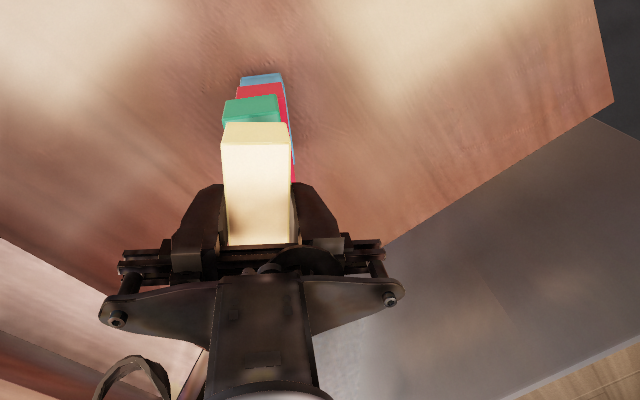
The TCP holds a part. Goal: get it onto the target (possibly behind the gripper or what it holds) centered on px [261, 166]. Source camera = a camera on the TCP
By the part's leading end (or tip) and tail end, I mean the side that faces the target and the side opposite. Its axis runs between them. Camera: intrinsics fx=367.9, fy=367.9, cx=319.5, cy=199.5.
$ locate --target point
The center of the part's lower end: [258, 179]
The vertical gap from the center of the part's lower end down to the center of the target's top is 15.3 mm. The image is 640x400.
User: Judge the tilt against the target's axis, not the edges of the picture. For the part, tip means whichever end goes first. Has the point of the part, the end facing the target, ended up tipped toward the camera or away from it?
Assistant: Away from it
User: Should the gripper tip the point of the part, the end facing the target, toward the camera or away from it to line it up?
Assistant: Toward the camera
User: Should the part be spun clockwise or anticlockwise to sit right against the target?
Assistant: anticlockwise
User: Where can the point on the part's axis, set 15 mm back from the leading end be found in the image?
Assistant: [258, 192]
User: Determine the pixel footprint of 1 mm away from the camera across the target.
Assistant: 1.6
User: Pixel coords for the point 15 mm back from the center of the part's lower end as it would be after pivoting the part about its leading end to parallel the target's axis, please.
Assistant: [258, 195]
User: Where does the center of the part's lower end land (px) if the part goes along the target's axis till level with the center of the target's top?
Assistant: [257, 165]
